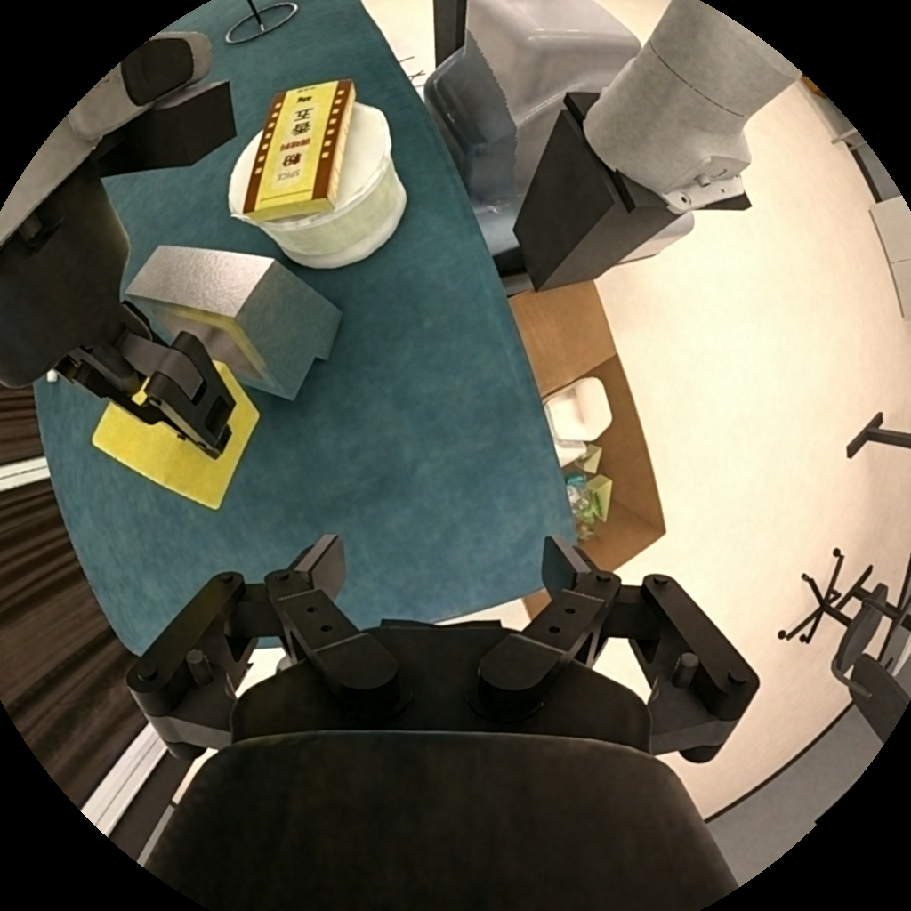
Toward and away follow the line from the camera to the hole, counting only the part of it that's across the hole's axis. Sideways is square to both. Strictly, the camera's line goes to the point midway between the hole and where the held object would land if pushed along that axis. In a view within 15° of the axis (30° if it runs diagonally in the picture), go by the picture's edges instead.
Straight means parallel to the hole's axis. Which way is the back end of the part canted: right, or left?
It's canted left.
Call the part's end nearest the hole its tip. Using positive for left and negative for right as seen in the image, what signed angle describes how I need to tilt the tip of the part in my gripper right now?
4°
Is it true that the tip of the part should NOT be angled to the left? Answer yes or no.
no
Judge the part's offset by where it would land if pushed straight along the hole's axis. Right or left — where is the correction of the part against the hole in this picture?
Left
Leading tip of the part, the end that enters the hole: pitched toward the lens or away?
Away
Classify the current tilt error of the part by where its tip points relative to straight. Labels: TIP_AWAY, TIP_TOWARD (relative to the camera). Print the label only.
TIP_AWAY
